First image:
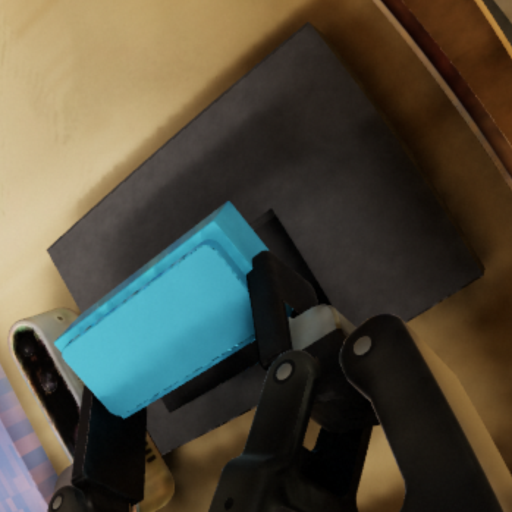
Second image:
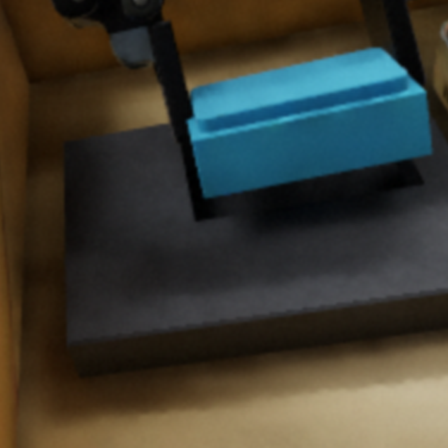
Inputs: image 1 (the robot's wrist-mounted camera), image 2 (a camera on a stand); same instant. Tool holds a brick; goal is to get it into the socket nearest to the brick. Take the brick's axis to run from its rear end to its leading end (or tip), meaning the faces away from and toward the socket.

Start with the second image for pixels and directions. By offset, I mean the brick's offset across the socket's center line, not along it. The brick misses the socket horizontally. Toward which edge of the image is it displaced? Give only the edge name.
right
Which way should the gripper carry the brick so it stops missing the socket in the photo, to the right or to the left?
It should carry it to the left.
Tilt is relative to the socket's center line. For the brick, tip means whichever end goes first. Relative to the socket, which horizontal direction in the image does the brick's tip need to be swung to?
Left
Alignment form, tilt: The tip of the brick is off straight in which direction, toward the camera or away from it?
The tip is off straight by 18° toward the camera.
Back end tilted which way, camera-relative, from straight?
Away from the camera.
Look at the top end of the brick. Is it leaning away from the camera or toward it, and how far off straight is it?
Away from the camera, 18 degrees
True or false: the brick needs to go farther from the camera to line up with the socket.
True
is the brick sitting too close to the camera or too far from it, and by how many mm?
too close to the camera, 8 mm
